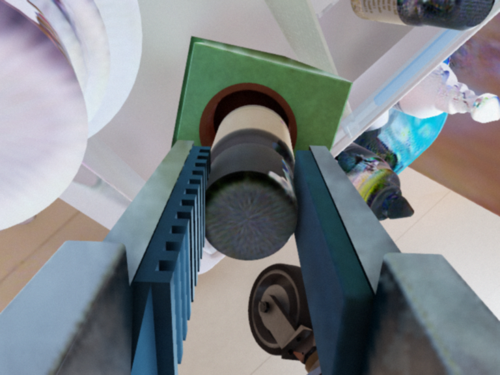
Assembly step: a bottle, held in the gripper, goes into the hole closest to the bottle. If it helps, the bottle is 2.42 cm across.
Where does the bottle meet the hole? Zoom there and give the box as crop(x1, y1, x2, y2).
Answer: crop(140, 60, 350, 270)
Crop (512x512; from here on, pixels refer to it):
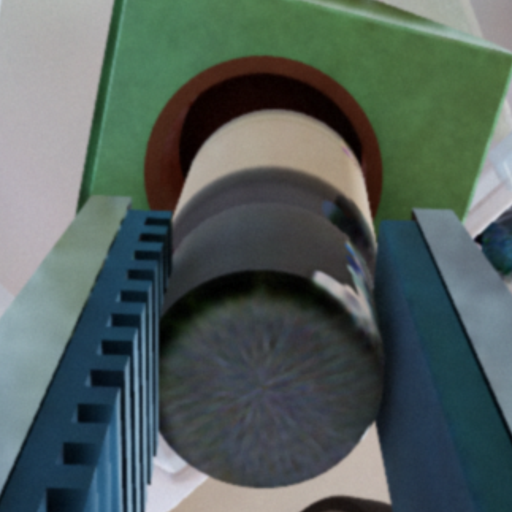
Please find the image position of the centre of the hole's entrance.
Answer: [262, 178]
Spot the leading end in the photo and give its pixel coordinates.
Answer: [275, 196]
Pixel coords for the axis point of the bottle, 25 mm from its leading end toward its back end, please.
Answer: [271, 256]
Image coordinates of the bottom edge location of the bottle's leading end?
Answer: [275, 280]
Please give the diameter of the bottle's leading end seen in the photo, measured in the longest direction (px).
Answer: 178
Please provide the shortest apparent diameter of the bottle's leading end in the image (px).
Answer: 172
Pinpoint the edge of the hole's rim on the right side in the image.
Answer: [366, 180]
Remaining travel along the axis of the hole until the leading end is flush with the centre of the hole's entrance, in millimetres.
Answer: Can't tell exactly when looking along the axis: probably 0 to 13 mm. A look from the side would settle it.
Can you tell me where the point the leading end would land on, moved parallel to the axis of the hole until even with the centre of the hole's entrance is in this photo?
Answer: [276, 192]
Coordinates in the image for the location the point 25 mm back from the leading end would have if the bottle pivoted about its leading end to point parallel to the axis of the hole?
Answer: [263, 247]
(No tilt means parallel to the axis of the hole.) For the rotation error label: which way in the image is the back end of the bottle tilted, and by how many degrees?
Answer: Right, 1.9°
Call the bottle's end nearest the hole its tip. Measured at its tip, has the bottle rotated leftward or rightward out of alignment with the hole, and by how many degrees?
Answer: Leftward, 1.9°
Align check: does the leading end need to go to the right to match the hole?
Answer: no
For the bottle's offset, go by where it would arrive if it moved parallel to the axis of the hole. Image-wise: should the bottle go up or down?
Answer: Up
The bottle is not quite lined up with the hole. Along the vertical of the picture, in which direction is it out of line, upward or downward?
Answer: Downward
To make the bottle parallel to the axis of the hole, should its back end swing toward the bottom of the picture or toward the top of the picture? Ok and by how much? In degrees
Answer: 2.2 deg up
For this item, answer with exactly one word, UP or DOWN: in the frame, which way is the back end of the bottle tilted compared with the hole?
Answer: DOWN
